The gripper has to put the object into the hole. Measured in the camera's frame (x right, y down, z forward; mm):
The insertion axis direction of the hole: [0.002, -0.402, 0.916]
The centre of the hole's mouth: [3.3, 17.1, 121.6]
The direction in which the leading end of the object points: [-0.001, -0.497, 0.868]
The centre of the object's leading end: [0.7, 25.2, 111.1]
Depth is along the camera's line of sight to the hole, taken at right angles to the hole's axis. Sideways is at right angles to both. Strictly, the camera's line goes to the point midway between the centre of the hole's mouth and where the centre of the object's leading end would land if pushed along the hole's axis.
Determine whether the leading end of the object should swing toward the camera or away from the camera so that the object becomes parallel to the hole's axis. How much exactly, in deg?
away, 6°

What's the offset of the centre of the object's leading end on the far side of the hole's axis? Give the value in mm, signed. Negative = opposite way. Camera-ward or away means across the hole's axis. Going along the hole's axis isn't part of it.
3.2

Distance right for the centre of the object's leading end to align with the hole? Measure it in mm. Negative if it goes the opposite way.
2.7
